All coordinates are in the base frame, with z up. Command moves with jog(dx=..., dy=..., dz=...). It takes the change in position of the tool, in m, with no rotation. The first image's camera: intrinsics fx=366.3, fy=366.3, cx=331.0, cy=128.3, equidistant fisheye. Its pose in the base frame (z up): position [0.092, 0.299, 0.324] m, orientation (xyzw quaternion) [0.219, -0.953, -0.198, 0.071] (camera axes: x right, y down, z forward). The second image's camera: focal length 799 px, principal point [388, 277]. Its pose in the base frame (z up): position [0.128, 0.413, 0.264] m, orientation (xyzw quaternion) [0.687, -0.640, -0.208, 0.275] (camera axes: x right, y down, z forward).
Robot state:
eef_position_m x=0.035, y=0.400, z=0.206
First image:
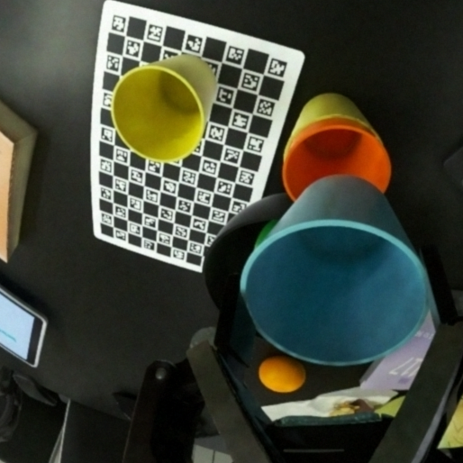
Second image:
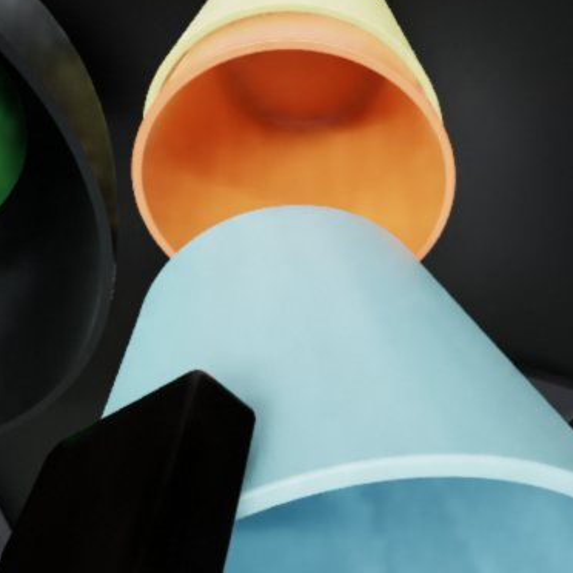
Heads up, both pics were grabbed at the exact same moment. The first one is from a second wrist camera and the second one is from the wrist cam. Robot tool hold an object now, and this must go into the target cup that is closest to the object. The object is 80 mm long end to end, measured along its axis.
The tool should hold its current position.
jog(dx=0.000, dy=0.000, dz=0.000)
